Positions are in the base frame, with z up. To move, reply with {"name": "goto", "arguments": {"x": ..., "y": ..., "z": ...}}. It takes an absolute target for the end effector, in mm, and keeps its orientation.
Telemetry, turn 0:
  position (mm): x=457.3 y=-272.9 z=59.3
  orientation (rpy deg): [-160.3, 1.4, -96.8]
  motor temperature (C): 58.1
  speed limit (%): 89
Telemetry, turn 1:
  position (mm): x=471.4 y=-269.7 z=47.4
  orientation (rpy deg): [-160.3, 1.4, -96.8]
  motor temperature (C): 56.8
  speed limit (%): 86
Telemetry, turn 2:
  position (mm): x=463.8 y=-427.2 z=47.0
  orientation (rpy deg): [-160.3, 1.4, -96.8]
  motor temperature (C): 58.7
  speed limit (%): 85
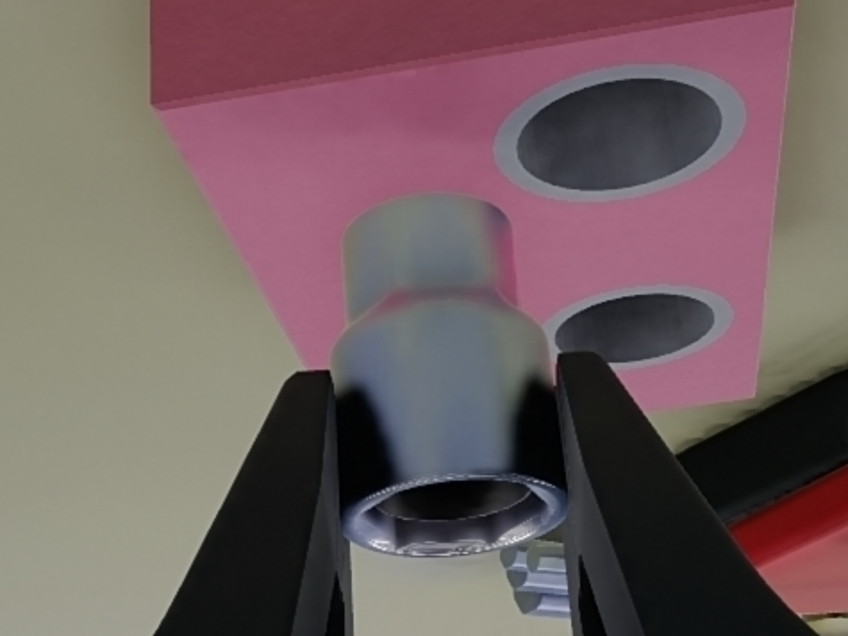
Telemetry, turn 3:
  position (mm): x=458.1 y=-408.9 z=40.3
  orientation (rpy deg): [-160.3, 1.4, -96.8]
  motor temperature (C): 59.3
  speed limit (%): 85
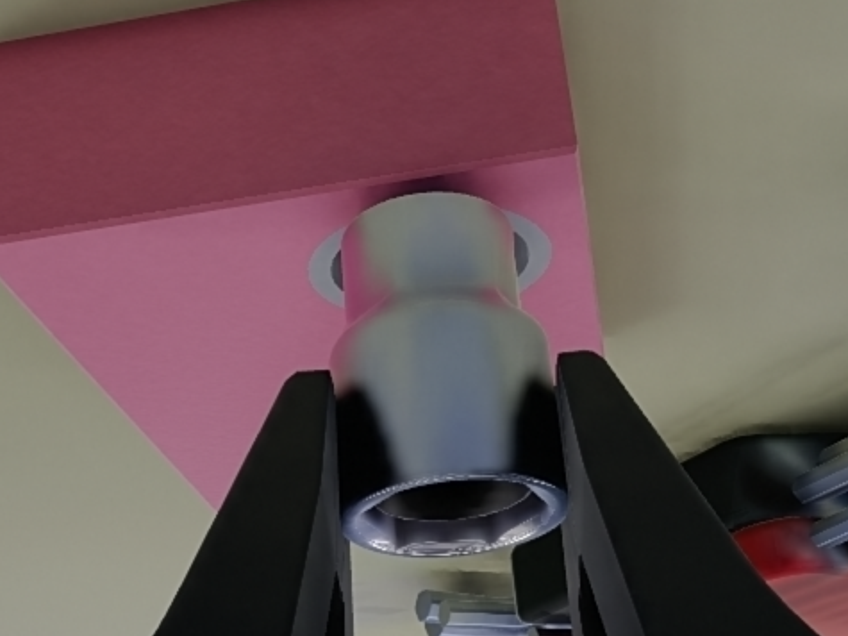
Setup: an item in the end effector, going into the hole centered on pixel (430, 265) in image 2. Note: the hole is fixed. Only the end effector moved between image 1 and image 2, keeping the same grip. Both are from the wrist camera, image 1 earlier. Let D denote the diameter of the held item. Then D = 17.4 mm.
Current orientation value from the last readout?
[-160.3, 1.4, -96.8]
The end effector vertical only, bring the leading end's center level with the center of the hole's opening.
{"name": "goto", "arguments": {"x": 458.1, "y": -408.9, "z": 36.7}}
